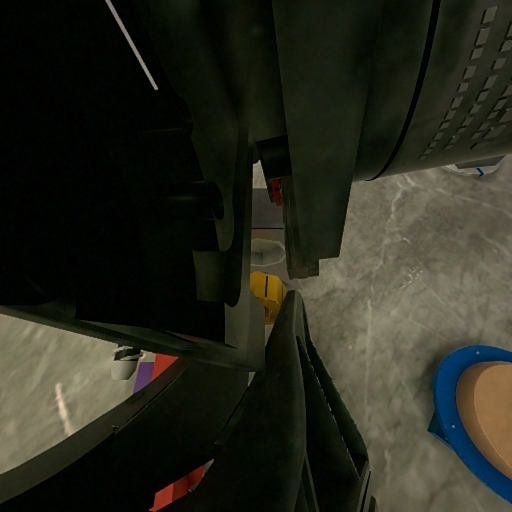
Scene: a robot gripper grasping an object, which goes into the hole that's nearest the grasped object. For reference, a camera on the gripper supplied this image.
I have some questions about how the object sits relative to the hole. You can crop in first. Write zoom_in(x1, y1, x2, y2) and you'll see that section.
zoom_in(220, 210, 320, 310)
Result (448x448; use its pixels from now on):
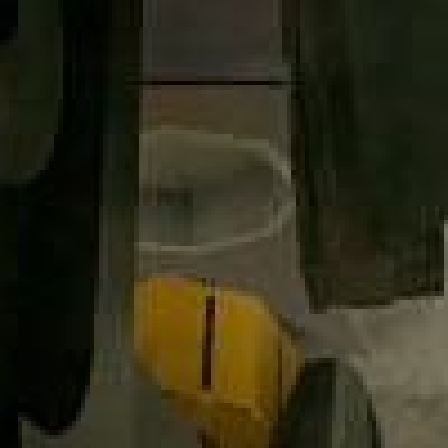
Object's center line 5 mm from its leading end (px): [176, 377]
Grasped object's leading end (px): [179, 347]
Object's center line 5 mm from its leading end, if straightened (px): [179, 382]

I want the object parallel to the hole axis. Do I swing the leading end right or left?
Left

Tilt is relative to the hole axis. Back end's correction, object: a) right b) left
a
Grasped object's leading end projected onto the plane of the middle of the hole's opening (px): [179, 197]
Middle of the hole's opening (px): [180, 197]

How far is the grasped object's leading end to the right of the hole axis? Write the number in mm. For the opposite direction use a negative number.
-0.2
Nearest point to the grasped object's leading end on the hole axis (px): [180, 347]

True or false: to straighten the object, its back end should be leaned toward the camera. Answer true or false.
false
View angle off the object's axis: 54.4 deg
